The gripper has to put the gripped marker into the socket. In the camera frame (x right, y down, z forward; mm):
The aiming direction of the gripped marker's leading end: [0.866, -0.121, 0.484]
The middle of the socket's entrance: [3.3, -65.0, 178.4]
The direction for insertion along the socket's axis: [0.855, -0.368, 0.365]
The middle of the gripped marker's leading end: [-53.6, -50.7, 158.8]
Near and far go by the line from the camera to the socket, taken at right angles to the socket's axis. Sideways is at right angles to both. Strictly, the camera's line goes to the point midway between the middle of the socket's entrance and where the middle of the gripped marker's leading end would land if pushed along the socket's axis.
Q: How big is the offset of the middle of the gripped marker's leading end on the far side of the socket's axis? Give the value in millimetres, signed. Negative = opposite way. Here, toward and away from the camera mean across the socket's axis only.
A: +6
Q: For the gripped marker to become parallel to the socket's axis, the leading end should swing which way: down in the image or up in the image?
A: up
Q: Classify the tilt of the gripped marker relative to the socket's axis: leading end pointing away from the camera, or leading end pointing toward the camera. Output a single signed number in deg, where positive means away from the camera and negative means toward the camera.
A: +3
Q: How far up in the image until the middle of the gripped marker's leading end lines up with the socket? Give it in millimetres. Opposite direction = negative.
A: -8
